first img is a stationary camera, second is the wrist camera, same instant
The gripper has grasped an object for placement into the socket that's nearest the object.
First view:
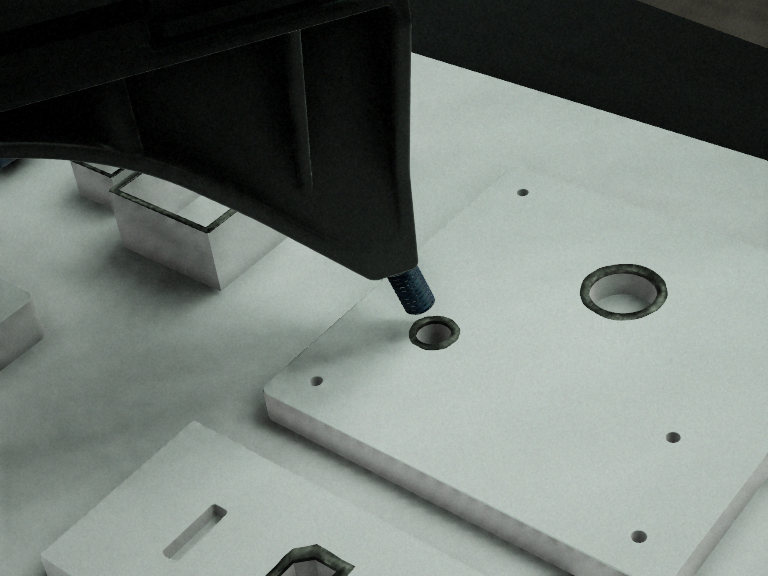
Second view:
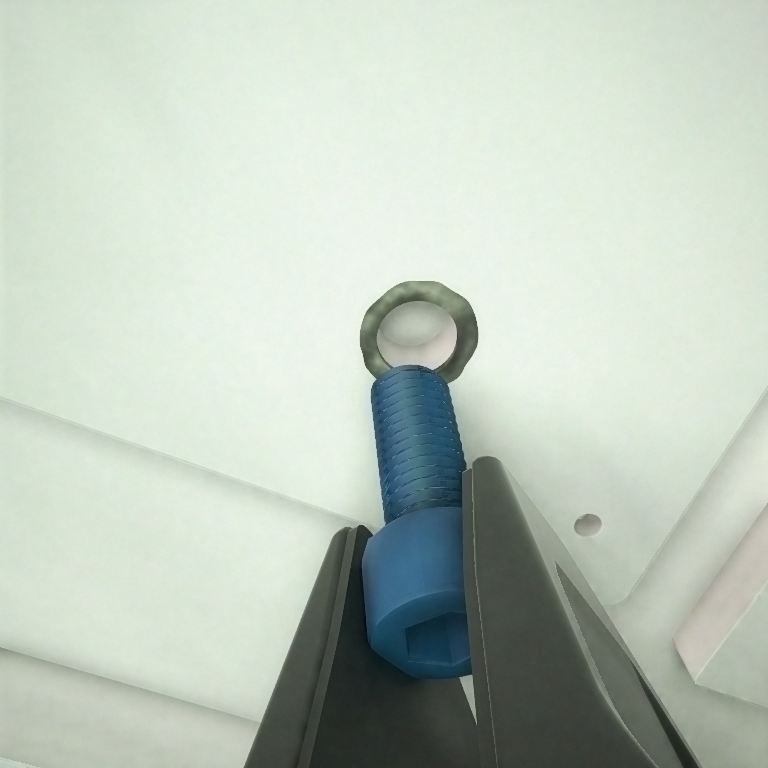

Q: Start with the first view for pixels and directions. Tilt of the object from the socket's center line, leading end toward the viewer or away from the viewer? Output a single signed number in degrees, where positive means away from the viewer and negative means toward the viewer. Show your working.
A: Leading end at x=420, y=304
10 mm back along its center line: x=404, y=275
If it were straight, that would be at x=416, y=273
The difference has a component of 1.0 px away from the viewer
At about 2.56 px/mm, that's 1.0 / 2.56 = 0.4 mm
Its tail end leans asin(0.4 / 10) = 2° that way, so its leading end points toward the viewer
=> -2
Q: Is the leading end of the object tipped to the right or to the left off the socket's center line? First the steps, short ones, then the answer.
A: Leading end at x=420, y=304
10 mm back along its center line: x=404, y=275
If it were straight, that would be at x=416, y=273
The difference has a component of 12.2 px to the left
At about 4.09 px/mm, that's 12.2 / 4.09 = 3.0 mm
Its tail end leans asin(3.0 / 10) = 17° that way, so its leading end points to the right
=> right
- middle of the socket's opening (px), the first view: x=433, y=332
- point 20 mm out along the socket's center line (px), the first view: x=426, y=270
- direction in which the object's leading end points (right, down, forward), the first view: [0.40, 0.72, 0.56]
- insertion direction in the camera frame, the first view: [0.11, 0.77, 0.63]
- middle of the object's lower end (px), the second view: x=409, y=393
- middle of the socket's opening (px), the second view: x=417, y=339
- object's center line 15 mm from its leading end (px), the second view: x=428, y=505
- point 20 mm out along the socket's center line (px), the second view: x=434, y=421
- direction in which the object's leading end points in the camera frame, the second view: [-0.09, -0.65, 0.75]
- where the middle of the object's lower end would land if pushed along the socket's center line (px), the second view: x=405, y=365
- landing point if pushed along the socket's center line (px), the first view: x=423, y=327
